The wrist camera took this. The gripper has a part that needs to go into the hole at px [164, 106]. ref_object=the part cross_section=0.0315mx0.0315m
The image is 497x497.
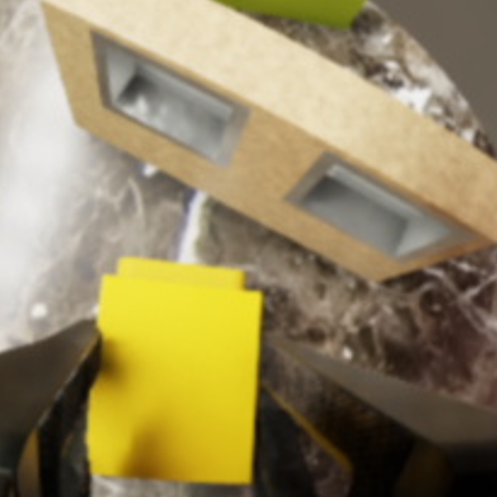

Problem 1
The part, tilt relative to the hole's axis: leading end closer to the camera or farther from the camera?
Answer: Farther
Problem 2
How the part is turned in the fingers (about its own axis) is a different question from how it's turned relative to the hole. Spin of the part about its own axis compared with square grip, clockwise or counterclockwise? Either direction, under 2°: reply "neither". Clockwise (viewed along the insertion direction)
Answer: neither
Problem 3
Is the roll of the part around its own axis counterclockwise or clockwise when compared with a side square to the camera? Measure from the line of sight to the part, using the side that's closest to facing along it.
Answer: Clockwise
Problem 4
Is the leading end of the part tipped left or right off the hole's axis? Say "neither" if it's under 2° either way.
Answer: Left
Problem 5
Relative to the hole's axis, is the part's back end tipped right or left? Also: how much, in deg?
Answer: 21.3° right
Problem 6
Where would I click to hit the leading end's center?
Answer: (177, 276)
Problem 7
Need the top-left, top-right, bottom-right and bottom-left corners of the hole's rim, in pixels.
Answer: (105, 44), (233, 108), (214, 159), (112, 106)
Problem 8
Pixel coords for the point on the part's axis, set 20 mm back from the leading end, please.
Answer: (169, 365)
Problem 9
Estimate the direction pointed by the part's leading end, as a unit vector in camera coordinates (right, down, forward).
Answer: [0.06, -0.95, 0.32]
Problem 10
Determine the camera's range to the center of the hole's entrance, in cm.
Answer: 13.2 cm
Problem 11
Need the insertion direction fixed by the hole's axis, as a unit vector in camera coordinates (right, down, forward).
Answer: [0.44, -0.86, 0.28]
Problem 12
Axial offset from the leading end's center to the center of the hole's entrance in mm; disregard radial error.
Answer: 35.5 mm
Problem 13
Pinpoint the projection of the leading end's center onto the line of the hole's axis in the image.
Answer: (90, 230)
